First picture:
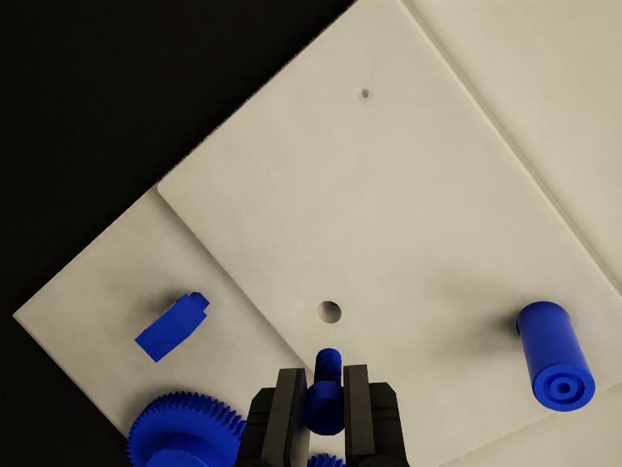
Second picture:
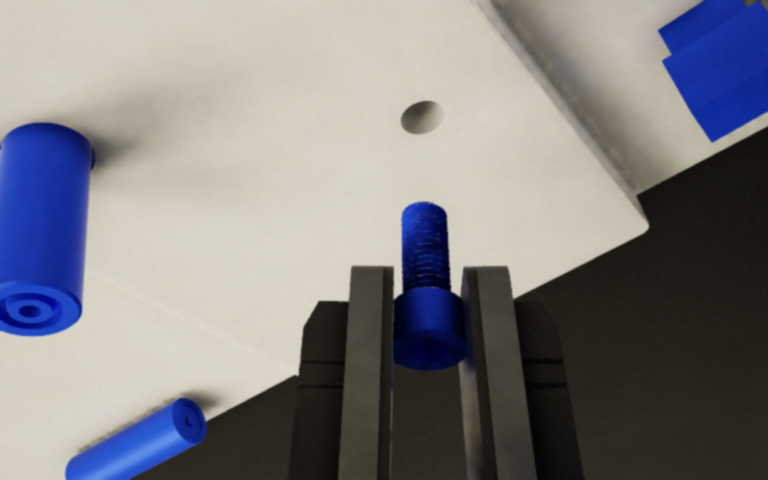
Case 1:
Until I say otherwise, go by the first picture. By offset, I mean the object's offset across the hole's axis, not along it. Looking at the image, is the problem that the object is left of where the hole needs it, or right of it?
It's right of it.
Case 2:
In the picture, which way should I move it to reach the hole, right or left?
left
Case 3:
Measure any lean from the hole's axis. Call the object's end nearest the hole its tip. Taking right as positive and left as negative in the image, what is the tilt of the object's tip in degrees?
-10°
